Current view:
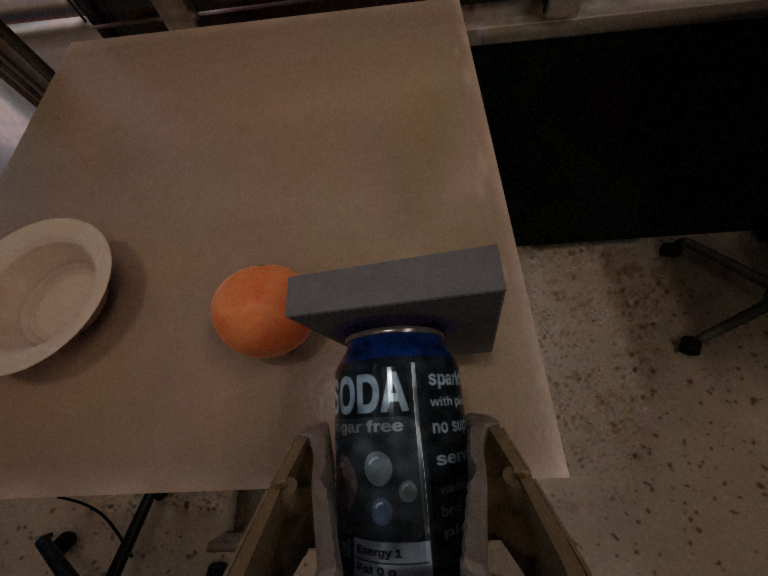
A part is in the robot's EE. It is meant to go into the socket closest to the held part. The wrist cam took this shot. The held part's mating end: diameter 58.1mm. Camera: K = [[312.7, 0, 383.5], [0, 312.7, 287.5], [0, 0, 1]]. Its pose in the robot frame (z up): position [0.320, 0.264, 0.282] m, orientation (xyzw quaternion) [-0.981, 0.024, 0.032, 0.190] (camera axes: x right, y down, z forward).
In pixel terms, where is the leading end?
(394, 337)

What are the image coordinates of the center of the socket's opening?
(394, 332)

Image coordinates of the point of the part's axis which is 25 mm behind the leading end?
(397, 384)

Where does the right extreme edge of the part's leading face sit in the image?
(443, 334)

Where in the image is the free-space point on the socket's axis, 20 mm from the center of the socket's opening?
(396, 367)

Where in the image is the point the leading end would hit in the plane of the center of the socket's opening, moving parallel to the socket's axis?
(394, 330)

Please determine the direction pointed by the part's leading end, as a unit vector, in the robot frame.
[-0.02, 1.00, 0.01]

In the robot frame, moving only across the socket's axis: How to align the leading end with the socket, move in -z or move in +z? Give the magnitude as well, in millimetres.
Can't tell exactly from this view: somewhere between 10.0 mm -z and 0.0 mm. A closer look or another angle would help.

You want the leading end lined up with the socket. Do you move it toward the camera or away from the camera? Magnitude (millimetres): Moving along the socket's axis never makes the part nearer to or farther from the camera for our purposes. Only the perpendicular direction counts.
Hard to tell from this view: somewhere between 1.0 mm away and 11.0 mm away. A closer look or another angle would help.

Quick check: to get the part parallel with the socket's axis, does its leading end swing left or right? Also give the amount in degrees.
1 deg right

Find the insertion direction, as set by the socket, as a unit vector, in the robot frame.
[0.00, 1.00, 0.00]
